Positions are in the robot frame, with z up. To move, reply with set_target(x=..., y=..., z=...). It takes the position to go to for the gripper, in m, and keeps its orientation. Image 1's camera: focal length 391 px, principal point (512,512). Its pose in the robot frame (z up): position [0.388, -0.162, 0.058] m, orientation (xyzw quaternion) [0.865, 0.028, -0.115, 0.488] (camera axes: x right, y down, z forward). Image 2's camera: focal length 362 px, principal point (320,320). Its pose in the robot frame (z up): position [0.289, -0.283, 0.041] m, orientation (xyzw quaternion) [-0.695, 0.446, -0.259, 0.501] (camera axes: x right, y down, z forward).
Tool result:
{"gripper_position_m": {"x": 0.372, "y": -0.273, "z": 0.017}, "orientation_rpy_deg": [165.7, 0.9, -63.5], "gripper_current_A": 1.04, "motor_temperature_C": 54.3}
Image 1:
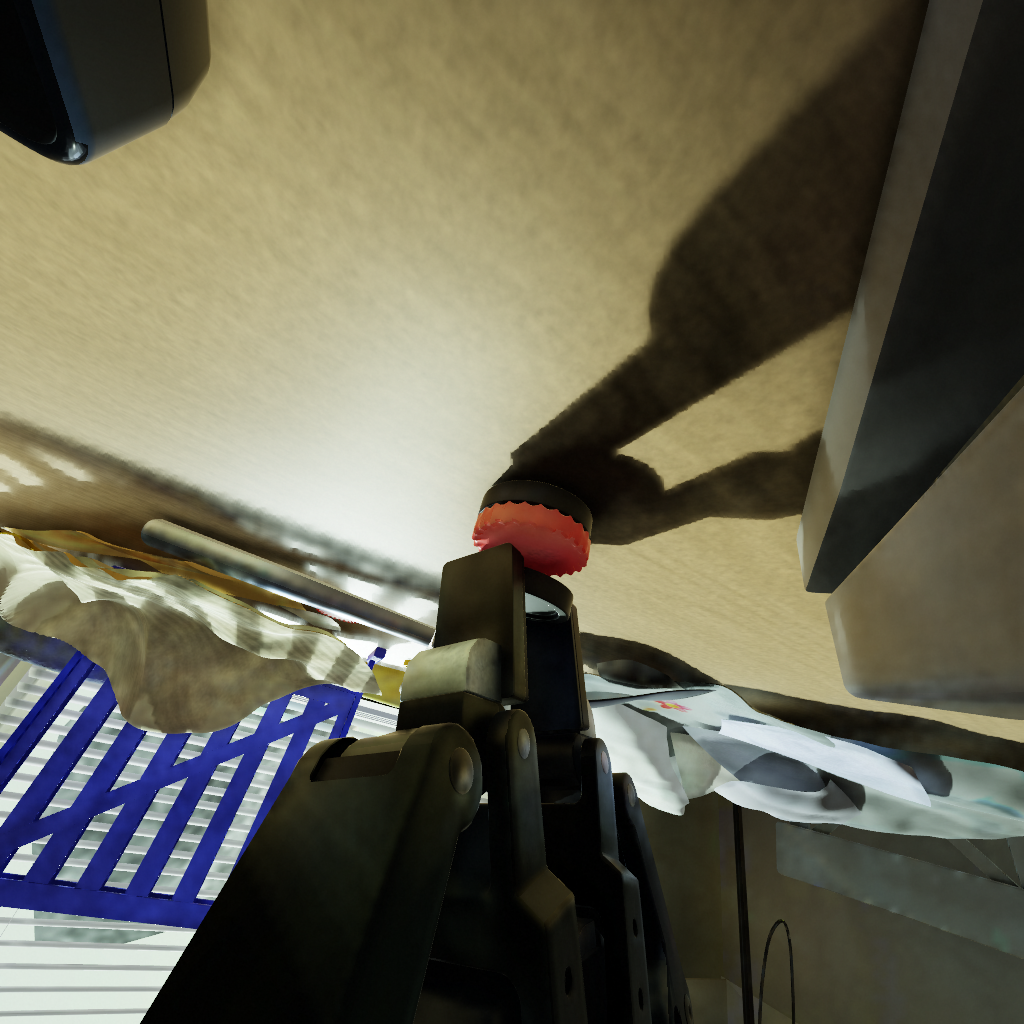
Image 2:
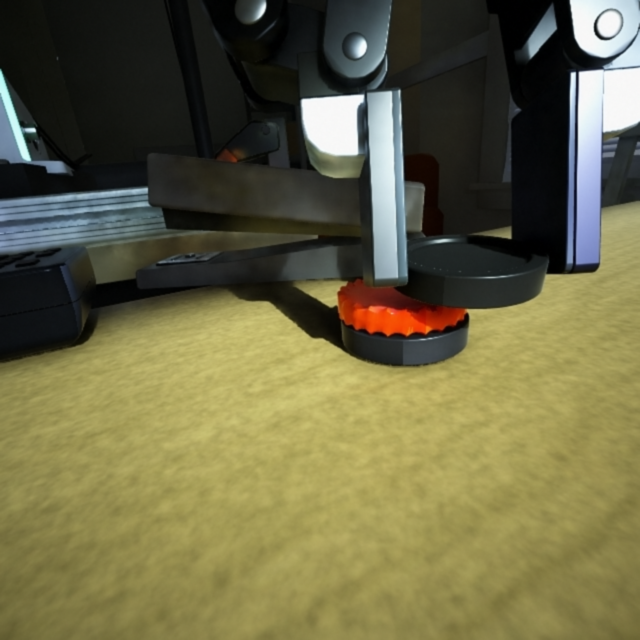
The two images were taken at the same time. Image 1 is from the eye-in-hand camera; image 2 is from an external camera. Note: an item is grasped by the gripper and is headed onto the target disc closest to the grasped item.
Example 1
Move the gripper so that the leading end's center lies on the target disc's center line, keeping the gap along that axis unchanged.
set_target(x=0.374, y=-0.258, z=0.017)
